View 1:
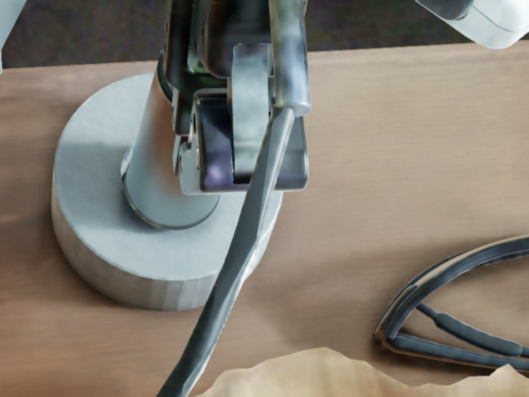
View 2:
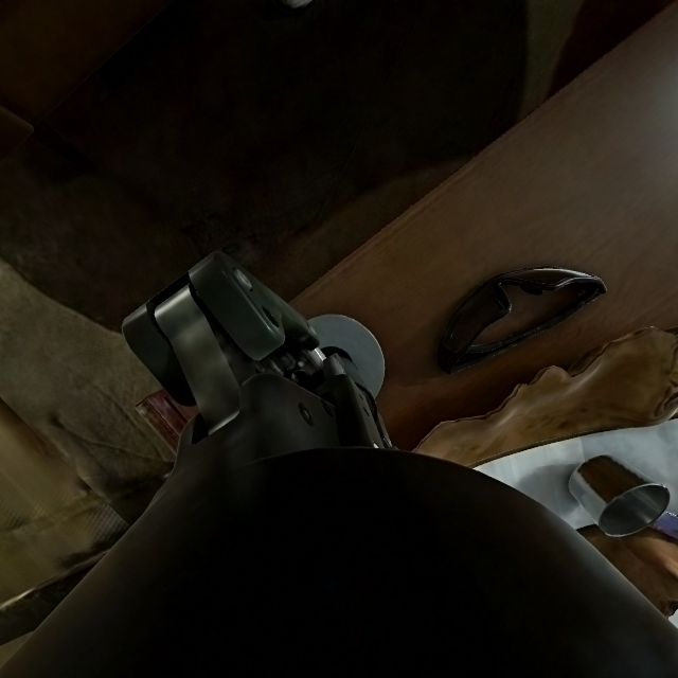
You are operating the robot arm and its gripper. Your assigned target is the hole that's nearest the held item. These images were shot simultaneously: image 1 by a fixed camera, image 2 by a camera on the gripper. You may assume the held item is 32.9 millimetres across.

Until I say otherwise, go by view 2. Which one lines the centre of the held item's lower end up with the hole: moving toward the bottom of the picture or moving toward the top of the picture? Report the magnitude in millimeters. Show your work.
Leading end at [336, 378], hole at [331, 369]
Gap along the axis ≈ 4.3 mm
Pushed straight in, it lands at [336, 376]
Its miss has a component of 7.9 px toward the bottom of the picture
Scale that way ≈ 1.33 px/mm
Offset = 7.9 / 1.33 = 5.9 mm
So: up, 5.9 mm

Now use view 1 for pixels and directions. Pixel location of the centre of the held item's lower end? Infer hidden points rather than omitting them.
[172, 186]

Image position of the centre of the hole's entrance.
[169, 172]

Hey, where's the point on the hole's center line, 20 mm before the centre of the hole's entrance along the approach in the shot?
[175, 146]

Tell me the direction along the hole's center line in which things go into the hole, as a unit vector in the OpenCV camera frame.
[-0.13, 0.42, 0.90]

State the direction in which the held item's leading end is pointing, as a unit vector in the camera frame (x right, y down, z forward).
[-0.19, 0.42, 0.89]

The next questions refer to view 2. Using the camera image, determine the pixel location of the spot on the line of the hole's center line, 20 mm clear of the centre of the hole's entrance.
[330, 375]

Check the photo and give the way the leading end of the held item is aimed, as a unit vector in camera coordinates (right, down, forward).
[-0.05, -0.08, 1.00]

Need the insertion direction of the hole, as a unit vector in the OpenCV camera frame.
[0.00, -0.11, 0.99]

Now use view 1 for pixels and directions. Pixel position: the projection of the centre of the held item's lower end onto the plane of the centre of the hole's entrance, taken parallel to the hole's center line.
[171, 191]

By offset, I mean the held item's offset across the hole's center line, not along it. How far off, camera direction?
6.9 mm too close to the camera.

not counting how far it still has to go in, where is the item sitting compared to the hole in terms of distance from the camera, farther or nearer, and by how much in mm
nearer, 6.9 mm

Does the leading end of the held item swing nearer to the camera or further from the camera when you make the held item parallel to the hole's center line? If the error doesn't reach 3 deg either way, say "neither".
neither
